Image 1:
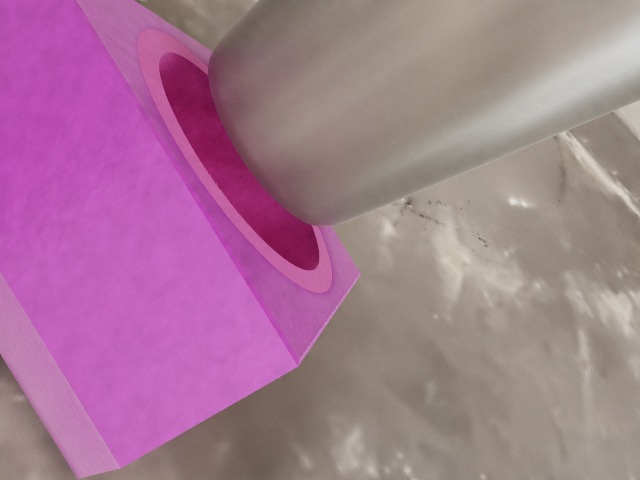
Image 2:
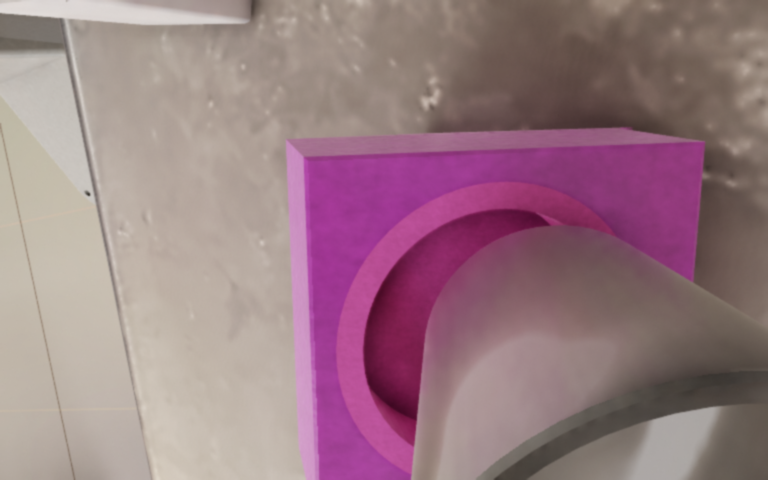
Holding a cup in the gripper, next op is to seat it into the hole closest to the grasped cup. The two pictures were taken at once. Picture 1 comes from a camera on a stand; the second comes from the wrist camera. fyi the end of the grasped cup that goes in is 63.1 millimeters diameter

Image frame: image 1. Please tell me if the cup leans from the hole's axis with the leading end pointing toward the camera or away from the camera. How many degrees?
13° away
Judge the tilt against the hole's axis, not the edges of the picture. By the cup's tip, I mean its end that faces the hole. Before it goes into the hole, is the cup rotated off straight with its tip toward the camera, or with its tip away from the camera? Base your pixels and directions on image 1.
It's rotated with its tip away from the camera.
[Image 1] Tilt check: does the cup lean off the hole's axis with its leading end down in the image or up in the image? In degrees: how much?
1° up
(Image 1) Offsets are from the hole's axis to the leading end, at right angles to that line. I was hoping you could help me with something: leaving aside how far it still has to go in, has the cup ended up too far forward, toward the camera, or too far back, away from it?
back
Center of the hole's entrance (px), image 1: [248, 162]
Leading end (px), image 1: [279, 137]
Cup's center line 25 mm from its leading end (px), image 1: [351, 89]
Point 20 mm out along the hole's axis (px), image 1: [310, 120]
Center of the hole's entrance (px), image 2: [495, 341]
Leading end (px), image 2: [547, 339]
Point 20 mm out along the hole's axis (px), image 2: [527, 372]
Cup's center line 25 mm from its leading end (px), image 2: [572, 389]
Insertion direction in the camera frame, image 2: [-0.22, -0.22, 0.95]
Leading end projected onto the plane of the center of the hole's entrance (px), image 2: [532, 326]
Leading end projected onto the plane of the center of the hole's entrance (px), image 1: [254, 155]
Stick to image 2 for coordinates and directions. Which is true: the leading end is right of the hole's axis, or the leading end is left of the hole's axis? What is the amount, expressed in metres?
0.010 m right
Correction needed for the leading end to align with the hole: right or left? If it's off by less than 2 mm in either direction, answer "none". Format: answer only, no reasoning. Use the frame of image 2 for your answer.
Left
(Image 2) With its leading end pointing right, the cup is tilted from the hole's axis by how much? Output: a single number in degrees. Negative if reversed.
12
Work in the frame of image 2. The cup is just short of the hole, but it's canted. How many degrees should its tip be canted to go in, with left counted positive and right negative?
+12°
